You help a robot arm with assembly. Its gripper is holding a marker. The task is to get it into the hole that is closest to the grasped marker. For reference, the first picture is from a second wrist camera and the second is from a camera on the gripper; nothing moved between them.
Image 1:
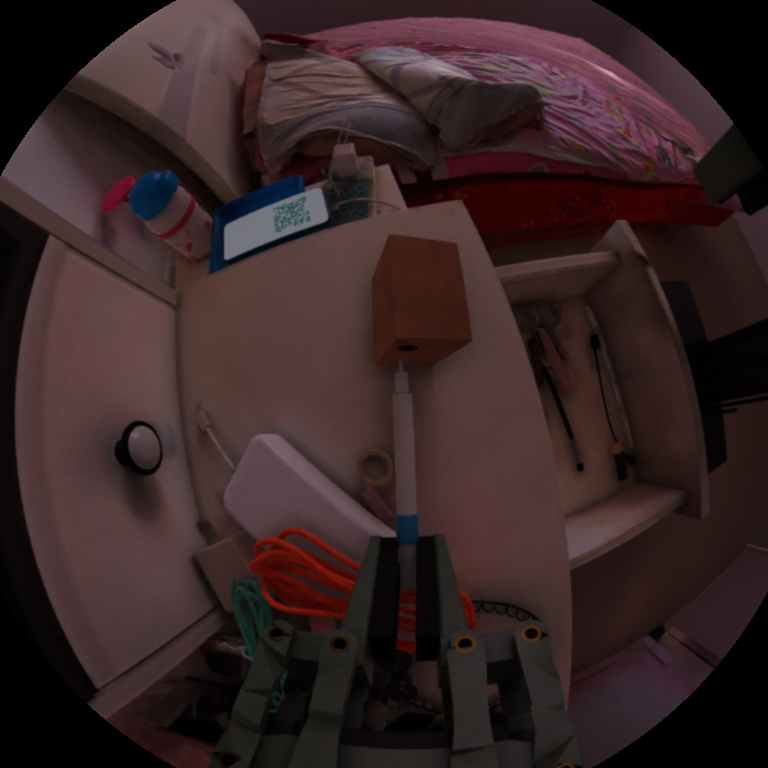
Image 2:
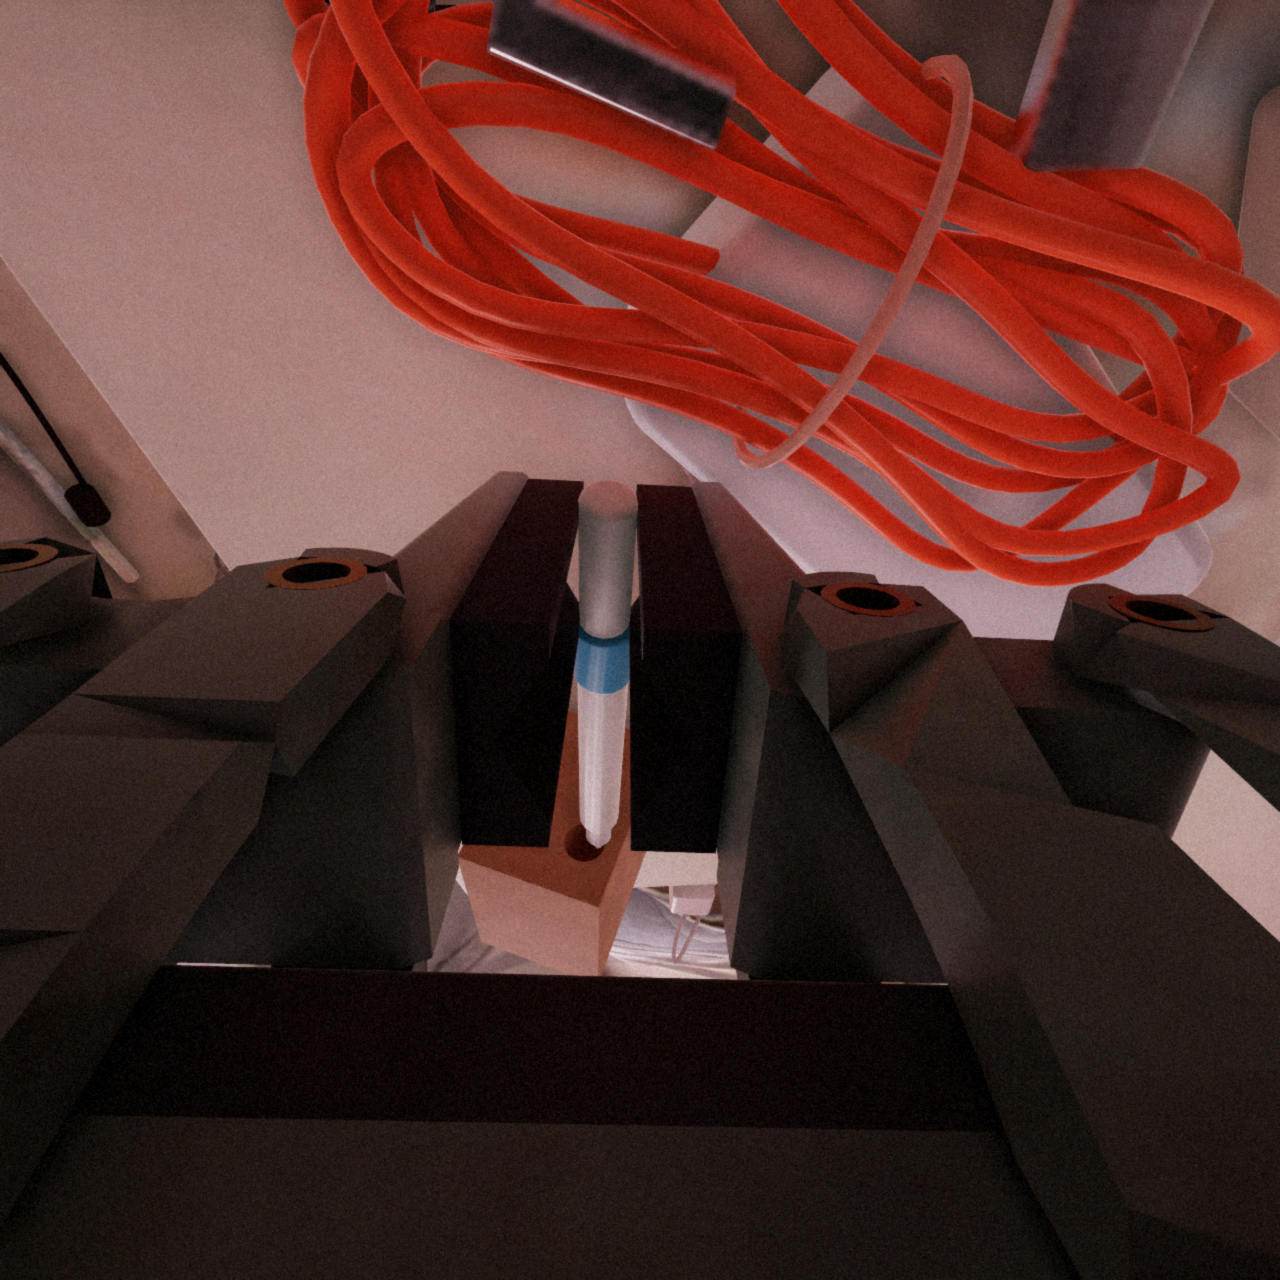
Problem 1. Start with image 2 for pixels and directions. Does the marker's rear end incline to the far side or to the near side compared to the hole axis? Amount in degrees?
3° to the near side
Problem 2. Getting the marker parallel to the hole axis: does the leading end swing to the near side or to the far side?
Near side
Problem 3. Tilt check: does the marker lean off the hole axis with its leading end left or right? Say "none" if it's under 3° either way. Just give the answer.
none
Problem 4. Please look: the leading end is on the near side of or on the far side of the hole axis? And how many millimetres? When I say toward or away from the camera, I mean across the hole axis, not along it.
4.1 mm to the near side
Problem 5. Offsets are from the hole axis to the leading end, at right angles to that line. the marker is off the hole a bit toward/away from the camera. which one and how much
toward, 4.1 mm
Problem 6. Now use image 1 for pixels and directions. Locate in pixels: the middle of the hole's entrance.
(407, 348)
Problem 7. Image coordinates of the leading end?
(400, 359)
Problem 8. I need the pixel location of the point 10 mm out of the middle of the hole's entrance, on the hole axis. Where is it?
(408, 369)
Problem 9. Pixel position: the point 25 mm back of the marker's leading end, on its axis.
(403, 415)
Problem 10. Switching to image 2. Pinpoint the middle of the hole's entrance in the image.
(584, 842)
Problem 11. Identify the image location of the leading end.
(598, 846)
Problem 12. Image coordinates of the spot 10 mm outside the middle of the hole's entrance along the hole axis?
(584, 821)
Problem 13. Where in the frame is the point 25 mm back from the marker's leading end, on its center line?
(599, 794)
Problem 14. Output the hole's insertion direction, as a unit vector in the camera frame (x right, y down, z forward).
[-0.05, 0.68, 0.74]
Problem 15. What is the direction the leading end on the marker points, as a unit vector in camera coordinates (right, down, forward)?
[-0.06, 0.63, 0.77]
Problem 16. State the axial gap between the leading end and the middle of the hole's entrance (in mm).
6.0
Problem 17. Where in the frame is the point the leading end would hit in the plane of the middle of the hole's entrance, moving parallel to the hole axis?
(598, 858)
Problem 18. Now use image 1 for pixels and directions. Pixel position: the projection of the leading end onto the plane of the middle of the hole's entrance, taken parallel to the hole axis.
(399, 346)
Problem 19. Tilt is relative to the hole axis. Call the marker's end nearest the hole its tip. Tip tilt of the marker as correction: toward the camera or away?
As correction, the tip should be tilted 3° toward the camera.
